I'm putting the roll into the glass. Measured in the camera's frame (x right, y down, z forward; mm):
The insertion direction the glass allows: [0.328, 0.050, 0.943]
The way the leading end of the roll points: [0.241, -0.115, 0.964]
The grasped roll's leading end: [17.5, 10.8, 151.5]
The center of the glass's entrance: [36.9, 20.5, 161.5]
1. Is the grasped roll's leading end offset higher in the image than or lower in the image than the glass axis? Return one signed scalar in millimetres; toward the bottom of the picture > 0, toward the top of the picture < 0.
-9

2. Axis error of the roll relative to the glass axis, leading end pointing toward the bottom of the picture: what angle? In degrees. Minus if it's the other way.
-10

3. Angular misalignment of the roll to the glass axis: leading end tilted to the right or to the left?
left

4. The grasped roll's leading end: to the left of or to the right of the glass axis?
left
